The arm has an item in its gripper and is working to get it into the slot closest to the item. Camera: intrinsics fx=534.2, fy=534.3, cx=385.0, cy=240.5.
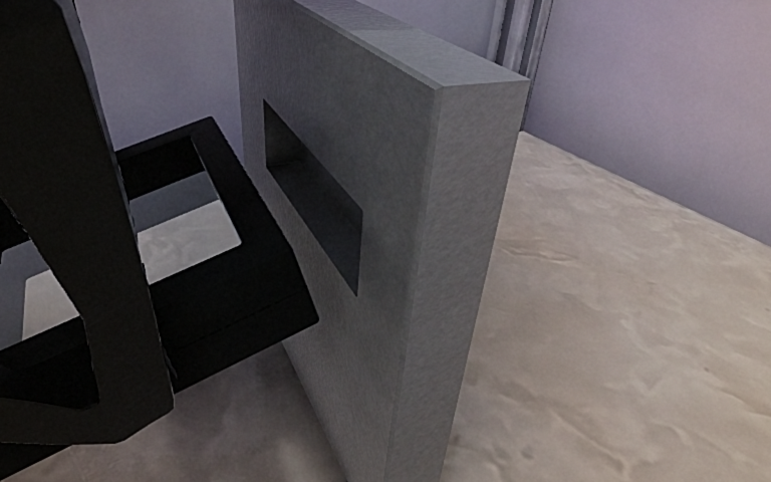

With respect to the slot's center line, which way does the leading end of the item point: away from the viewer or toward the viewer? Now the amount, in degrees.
8° toward
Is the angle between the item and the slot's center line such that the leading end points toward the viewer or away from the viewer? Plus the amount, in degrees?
8° toward
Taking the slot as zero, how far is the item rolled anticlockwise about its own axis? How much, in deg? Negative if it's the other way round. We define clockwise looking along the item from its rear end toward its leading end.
-1
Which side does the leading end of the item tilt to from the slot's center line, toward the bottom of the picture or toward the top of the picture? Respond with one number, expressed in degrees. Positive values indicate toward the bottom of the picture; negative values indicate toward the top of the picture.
-14
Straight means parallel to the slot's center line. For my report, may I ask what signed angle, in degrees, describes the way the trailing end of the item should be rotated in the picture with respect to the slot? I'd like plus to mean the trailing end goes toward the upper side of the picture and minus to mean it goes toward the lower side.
+14°
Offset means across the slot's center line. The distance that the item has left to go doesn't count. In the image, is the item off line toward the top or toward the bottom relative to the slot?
Toward the bottom
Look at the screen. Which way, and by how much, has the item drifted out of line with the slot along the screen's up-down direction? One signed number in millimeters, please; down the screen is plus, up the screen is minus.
+3.3 mm
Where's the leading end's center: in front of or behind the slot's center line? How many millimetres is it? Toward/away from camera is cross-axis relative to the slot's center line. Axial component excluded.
2.9 mm in front
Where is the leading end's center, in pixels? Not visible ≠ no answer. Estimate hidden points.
(259, 203)
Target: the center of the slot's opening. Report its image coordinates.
(303, 183)
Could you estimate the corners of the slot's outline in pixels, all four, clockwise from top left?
(263, 97), (363, 210), (357, 298), (266, 167)
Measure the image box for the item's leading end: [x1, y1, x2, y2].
[211, 114, 321, 322]
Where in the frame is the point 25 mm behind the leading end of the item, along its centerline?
(159, 246)
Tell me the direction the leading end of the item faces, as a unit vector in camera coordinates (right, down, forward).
[0.88, -0.41, 0.24]
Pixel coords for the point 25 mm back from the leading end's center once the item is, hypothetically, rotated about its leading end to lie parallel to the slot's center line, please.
(149, 220)
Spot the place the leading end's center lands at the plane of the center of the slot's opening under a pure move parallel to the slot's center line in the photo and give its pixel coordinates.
(308, 196)
